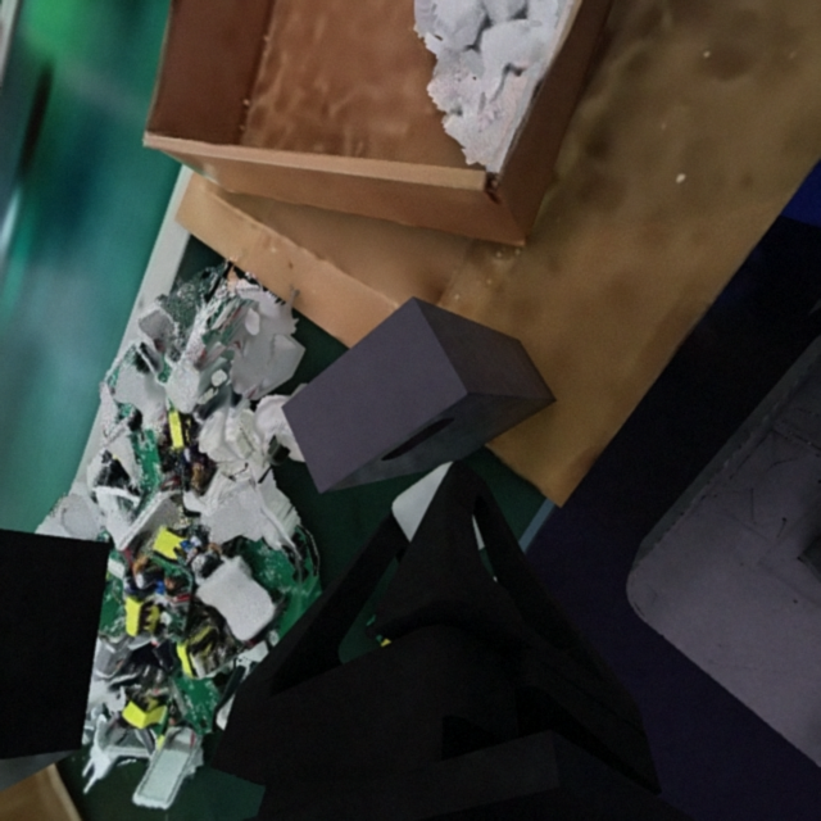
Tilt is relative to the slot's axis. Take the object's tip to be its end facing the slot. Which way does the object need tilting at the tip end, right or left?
Right
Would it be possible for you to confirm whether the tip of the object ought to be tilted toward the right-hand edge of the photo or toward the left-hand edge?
It ought to be tilted toward the right-hand edge.
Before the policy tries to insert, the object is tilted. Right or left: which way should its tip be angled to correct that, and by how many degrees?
Right, 5 degrees
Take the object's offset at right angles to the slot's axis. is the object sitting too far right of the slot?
no
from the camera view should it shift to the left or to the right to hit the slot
to the right
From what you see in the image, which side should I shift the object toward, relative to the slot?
The right
